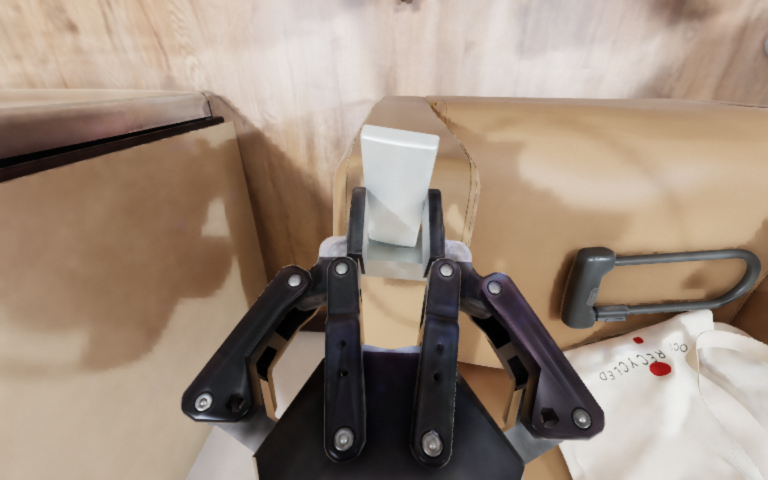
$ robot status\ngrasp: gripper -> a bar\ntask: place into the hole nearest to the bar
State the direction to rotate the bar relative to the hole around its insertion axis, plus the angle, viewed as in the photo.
counterclockwise, 6°
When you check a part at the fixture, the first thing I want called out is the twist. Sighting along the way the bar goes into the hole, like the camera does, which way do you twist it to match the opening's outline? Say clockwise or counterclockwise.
counterclockwise
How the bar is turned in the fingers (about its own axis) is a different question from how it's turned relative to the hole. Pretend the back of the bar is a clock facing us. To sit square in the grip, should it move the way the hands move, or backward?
It should move backward, 9°.
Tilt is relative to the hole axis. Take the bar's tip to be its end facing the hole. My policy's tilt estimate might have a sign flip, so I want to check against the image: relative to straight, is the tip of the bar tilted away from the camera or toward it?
The tip is tilted away from the camera.
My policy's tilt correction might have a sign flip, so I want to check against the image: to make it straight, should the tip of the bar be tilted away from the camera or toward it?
The tip should be tilted toward the camera.
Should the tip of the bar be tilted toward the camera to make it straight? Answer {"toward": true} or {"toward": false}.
{"toward": true}
